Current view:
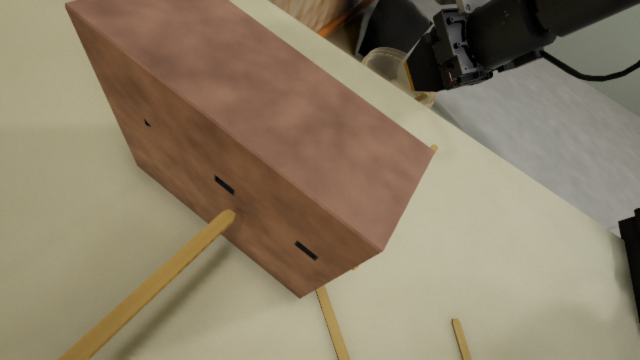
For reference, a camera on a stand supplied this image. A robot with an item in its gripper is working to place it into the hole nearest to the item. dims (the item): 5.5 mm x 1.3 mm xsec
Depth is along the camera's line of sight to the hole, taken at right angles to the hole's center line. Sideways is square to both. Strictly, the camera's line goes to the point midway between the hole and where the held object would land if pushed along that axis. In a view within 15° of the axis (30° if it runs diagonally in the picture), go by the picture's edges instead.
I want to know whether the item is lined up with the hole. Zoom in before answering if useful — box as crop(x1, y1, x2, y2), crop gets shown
crop(170, 170, 300, 300)
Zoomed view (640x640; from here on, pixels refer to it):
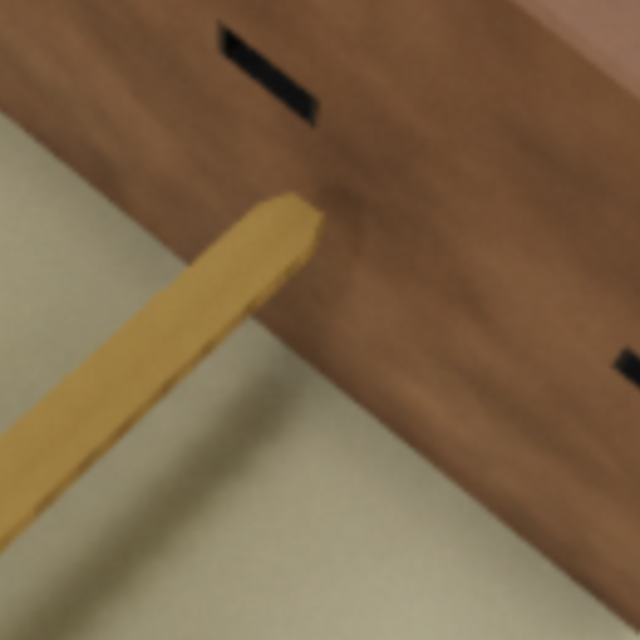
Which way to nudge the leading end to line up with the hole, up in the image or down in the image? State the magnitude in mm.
9.1 mm up
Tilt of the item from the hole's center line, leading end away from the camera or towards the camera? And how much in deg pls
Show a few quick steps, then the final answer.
If it were straight, the item would be seen about 72° from end-on
It's seen about 74° from end-on
Its tail end leans 74 - 72 = 2° away from the camera, so its leading end points towards the camera
Answer: 2 degrees towards
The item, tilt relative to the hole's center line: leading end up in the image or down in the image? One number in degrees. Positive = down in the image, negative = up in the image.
1
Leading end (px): [308, 207]
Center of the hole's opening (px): [267, 75]
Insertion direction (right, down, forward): [0.54, -0.62, 0.57]
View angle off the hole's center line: 69 degrees
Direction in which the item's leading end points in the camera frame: [0.56, -0.62, 0.55]
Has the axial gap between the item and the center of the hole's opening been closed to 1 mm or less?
No
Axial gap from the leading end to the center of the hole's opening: 5.1 mm
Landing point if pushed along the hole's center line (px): [357, 161]
